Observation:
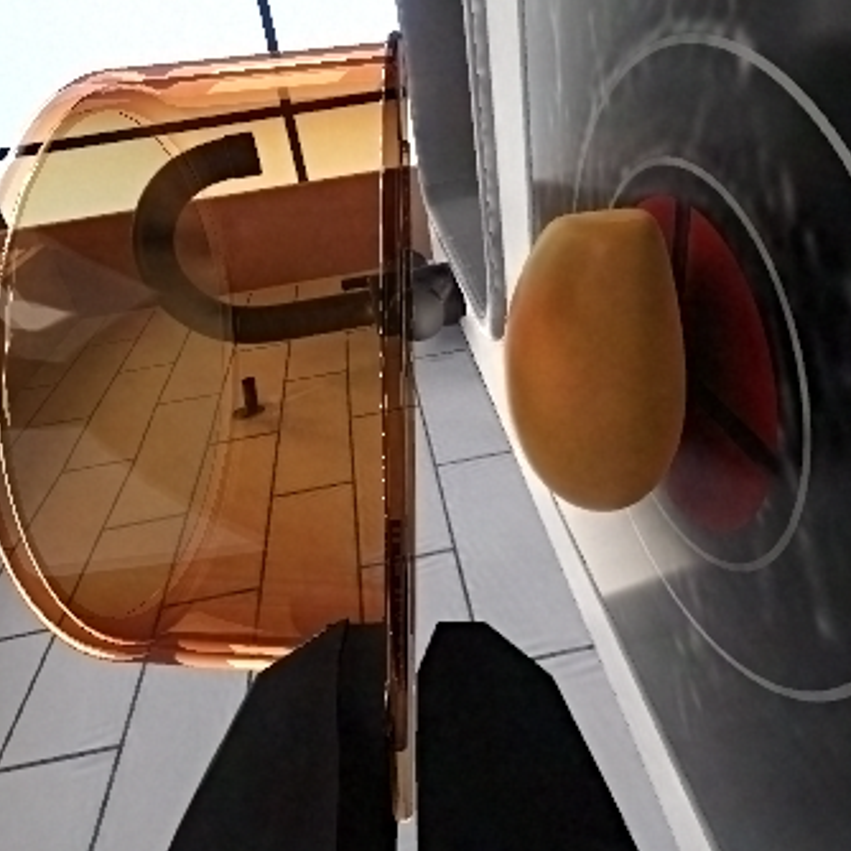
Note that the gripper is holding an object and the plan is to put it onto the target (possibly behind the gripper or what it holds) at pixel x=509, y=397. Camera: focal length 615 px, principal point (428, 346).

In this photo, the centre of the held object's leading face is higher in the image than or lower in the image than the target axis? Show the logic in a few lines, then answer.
Leading end at (411, 357), target at (509, 397)
Gap along the axis ≈ 13.5 mm
Pushed straight on, it lands at (501, 341)
Its miss has a component of 56.6 px up in the image
Scale that way ≈ 6.73 px/mm
Offset = 56.6 / 6.73 = 8.4 mm
Answer: Higher

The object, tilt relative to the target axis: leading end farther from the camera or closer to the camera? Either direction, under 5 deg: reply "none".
none

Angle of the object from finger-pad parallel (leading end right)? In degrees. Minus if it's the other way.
+90

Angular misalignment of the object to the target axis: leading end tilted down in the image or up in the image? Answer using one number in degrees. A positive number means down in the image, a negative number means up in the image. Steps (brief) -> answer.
Leading end at (411, 357)
30 mm back along its center line: (205, 360)
If it were straight, that would be at (205, 394)
The difference has a component of 33.5 px up in the image
At about 6.9 px/mm, that's 33.5 / 6.9 = 4.9 mm
Its back end leans asin(4.9 / 30) = 9° that way, so its leading end points down in the image
Answer: +9
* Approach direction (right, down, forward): [0.98, -0.18, 0.06]
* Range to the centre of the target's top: 9.4 cm
